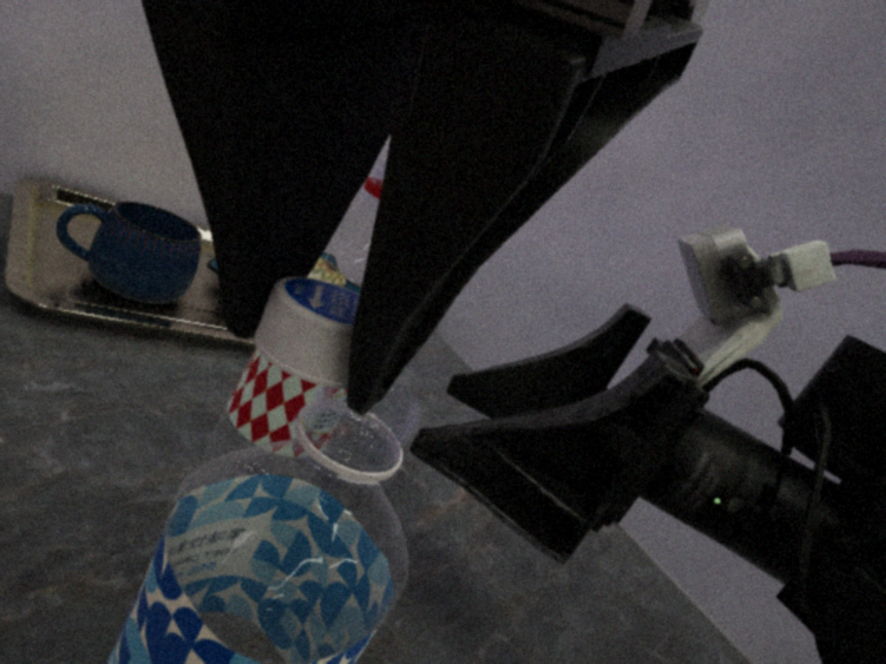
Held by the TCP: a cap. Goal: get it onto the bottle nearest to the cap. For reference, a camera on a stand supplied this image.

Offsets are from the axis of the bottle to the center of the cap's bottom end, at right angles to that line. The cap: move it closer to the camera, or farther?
Farther

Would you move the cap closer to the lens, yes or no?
No

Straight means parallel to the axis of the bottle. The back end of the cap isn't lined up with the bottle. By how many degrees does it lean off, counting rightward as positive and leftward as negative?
-5°

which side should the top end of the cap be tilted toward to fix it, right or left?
right
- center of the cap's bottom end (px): [315, 355]
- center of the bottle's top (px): [377, 389]
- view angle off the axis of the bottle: 64°
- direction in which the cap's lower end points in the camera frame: [-0.40, 0.87, 0.29]
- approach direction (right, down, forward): [-0.47, 0.83, 0.31]
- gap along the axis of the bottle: 0.23 cm
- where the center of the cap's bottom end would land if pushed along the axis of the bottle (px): [312, 362]
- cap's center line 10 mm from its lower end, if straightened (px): [332, 321]
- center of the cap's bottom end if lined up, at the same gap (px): [381, 382]
